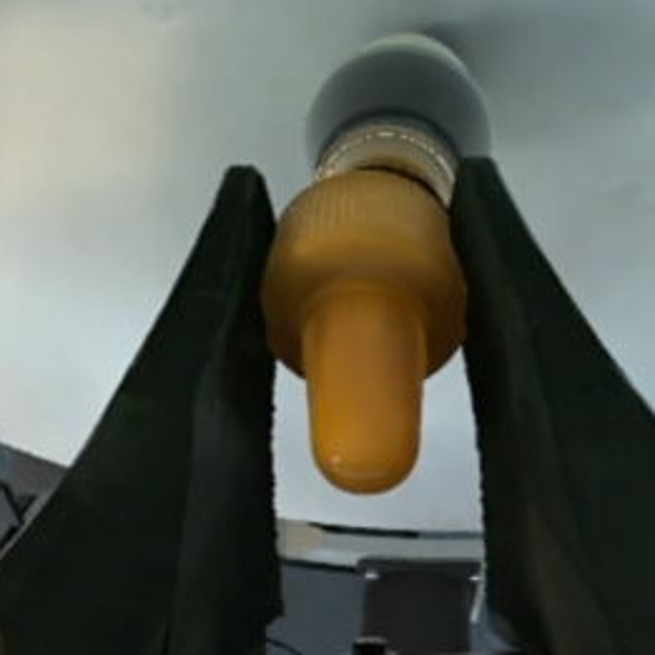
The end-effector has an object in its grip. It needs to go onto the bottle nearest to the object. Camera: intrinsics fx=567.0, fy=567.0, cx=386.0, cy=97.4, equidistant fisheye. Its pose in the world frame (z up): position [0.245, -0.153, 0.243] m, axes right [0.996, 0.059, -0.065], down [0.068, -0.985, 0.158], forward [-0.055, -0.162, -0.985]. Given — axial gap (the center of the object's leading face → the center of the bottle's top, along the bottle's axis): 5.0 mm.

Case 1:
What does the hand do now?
Tilt the object's back end 7° left and 5° closer to the camera, pivoting on its leading end. Move the object 0.0019 m right and 0.0019 m closer to the camera. Then push it straight on.
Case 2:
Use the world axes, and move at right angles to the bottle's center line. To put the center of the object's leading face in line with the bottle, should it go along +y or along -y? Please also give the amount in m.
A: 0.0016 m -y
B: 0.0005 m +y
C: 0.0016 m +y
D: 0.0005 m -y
C
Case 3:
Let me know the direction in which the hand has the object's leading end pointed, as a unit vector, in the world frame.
[-0.11, 0.11, -0.99]
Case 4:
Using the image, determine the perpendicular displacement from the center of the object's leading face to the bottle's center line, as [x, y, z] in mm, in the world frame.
[2.1, 1.6, 0.0]
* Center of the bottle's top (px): (379, 234)
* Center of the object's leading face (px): (364, 253)
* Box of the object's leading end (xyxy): [272, 169, 455, 324]
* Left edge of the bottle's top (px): (308, 218)
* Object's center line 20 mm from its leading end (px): (364, 328)
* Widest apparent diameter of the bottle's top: 145 px
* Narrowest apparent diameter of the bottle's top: 131 px
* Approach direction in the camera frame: [0.07, -0.16, 0.99]
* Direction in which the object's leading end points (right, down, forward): [-0.04, -0.27, 0.96]
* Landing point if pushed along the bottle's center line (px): (367, 241)
